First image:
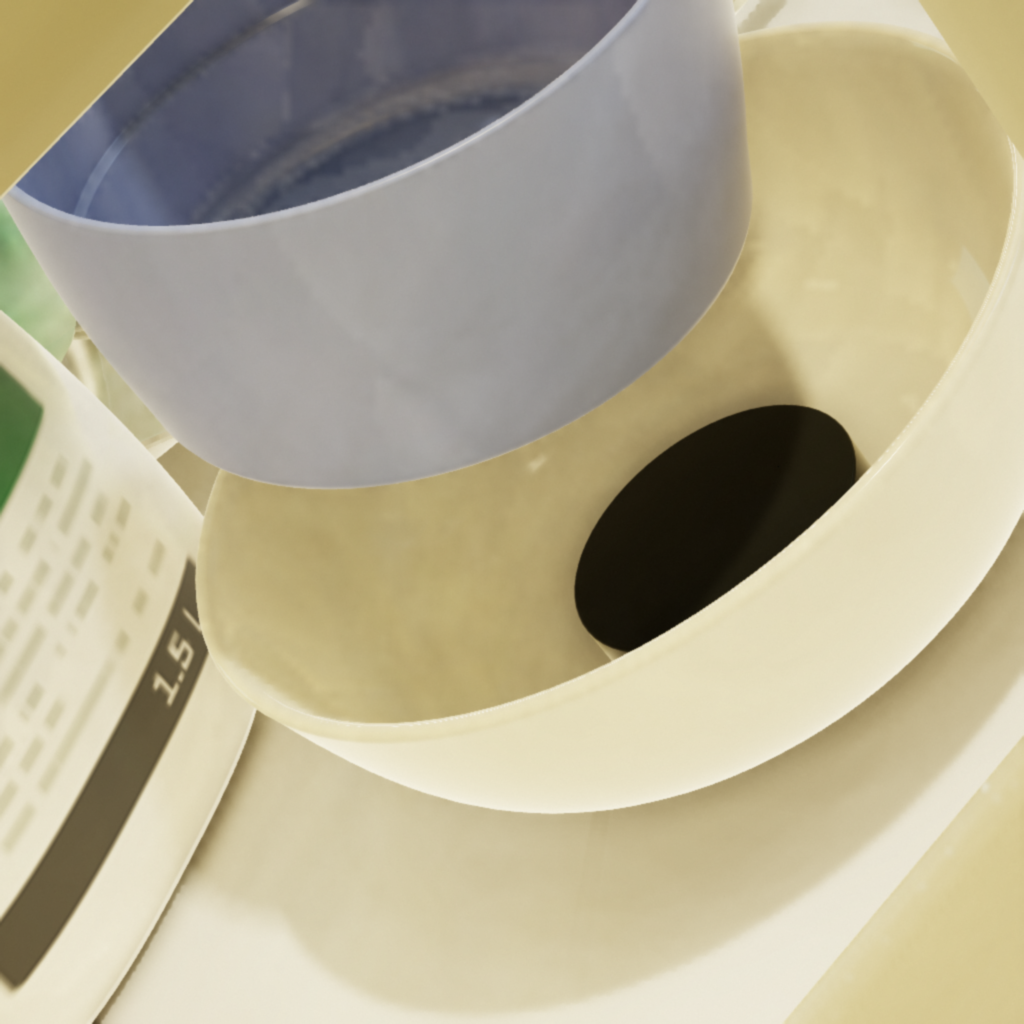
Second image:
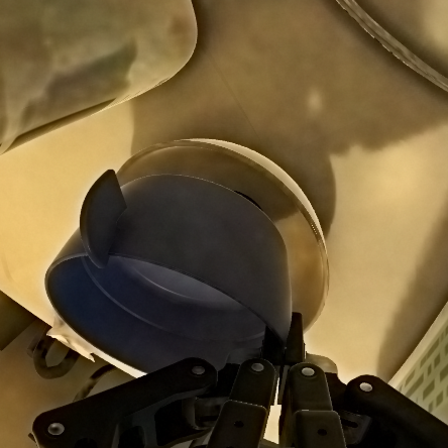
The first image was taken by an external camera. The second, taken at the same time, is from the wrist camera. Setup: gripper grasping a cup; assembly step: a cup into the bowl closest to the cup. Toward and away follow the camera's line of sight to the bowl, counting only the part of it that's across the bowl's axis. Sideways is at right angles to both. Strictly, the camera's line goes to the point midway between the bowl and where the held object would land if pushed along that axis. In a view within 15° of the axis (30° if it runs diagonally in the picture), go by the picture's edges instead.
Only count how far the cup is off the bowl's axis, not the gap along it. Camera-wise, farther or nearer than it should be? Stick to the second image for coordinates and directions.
Nearer
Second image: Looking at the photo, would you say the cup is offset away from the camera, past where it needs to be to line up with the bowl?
No
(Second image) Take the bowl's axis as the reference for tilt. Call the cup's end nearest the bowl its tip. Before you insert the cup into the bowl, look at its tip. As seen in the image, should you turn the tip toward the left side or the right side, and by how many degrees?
The right side, 14 degrees
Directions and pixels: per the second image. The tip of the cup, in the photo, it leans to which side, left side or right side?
left
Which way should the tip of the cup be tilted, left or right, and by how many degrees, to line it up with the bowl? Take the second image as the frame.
Right, 14 degrees
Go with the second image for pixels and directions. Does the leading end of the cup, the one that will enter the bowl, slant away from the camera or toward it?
toward
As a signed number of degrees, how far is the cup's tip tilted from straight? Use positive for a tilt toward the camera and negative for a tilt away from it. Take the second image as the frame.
+6°
